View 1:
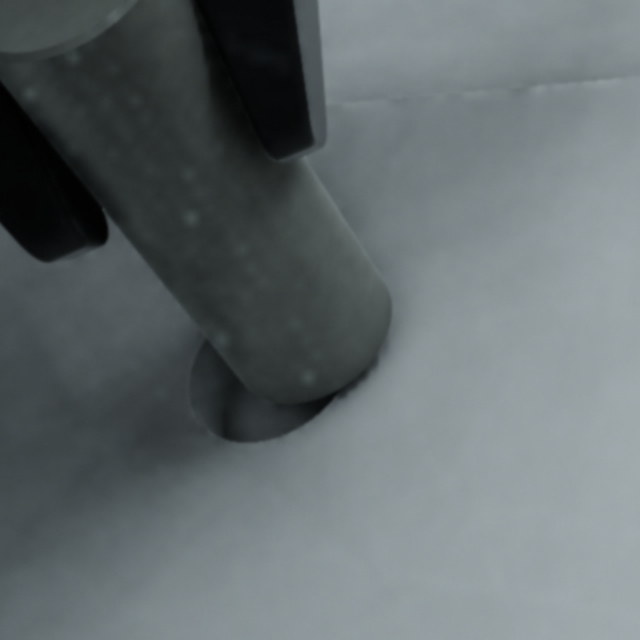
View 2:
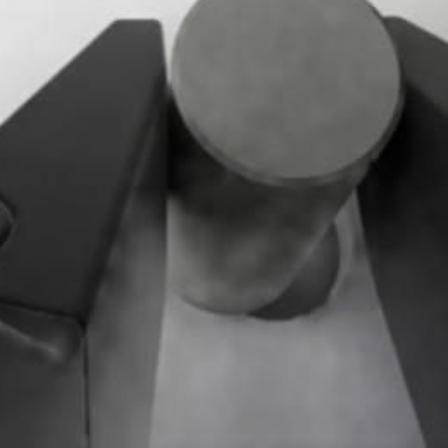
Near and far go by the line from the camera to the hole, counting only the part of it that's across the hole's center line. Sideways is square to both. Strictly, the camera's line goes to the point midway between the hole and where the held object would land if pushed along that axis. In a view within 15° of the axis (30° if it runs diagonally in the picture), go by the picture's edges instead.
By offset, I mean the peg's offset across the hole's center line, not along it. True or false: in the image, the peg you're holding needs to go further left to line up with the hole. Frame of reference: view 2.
False
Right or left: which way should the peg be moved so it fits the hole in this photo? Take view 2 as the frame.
right
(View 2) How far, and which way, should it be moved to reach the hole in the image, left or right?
4.8 mm right
